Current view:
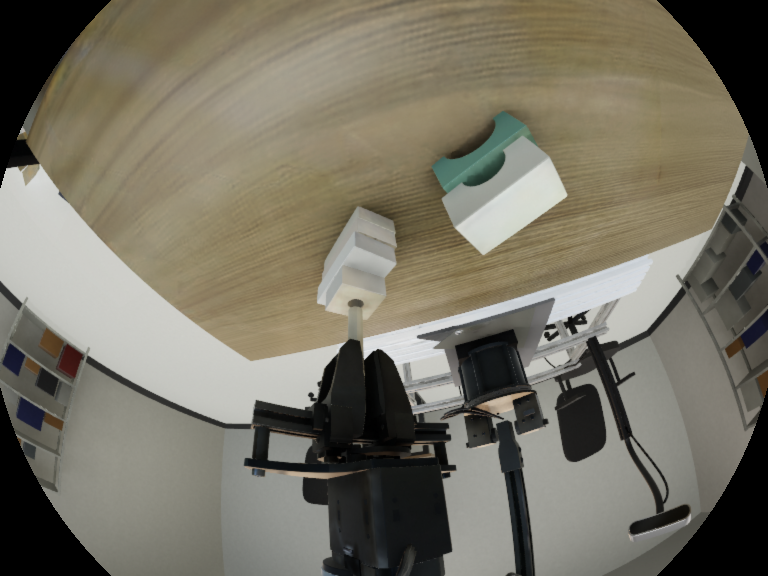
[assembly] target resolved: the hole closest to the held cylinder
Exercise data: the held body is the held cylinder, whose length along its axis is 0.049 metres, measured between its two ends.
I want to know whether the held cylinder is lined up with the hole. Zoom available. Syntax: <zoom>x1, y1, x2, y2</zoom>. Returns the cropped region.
<zoom>290, 270, 390, 370</zoom>
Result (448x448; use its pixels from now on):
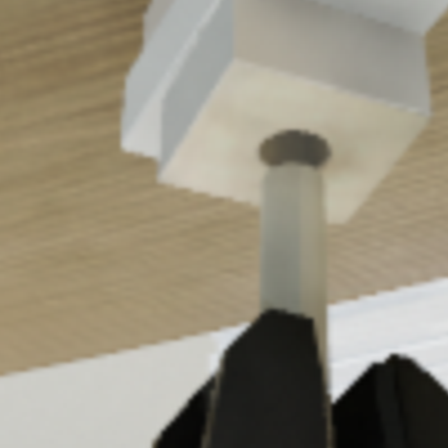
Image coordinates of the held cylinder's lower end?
(293, 183)
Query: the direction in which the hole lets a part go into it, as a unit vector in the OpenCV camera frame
[-0.09, -0.77, 0.63]
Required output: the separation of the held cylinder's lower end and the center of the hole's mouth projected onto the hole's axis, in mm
3.9 mm
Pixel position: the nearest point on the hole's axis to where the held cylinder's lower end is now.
(294, 176)
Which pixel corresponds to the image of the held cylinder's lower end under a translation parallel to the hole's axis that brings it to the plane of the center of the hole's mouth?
(292, 160)
